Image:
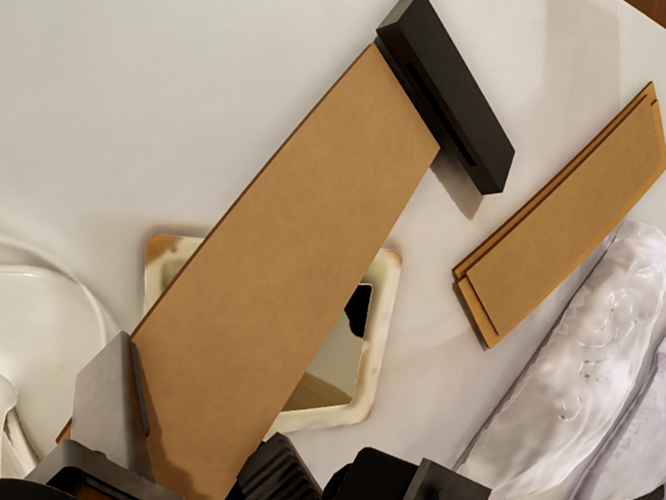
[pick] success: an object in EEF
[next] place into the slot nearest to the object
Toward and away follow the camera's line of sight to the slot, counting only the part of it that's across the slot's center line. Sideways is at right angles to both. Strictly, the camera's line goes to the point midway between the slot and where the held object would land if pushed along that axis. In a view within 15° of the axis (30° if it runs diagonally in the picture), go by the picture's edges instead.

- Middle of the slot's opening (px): x=442, y=118
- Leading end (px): x=406, y=98
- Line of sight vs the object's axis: 50.6°

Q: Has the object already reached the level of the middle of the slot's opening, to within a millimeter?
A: Yes
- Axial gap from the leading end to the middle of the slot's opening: 0.7 mm
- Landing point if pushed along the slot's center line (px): x=407, y=97
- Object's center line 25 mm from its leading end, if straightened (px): x=385, y=134

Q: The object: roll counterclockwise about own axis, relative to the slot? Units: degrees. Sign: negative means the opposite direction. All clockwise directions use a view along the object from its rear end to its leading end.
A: -1.1

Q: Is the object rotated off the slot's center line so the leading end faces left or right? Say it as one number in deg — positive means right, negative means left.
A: 4.2

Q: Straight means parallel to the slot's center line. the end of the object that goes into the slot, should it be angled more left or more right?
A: left

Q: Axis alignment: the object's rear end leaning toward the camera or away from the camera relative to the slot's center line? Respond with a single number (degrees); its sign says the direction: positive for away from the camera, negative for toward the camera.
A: 5.2

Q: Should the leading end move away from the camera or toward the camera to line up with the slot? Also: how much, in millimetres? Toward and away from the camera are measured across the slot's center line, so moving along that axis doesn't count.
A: Away, 0.8 mm

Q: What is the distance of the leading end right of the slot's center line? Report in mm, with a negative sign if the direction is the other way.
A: -18.8

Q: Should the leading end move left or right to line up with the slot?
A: Right
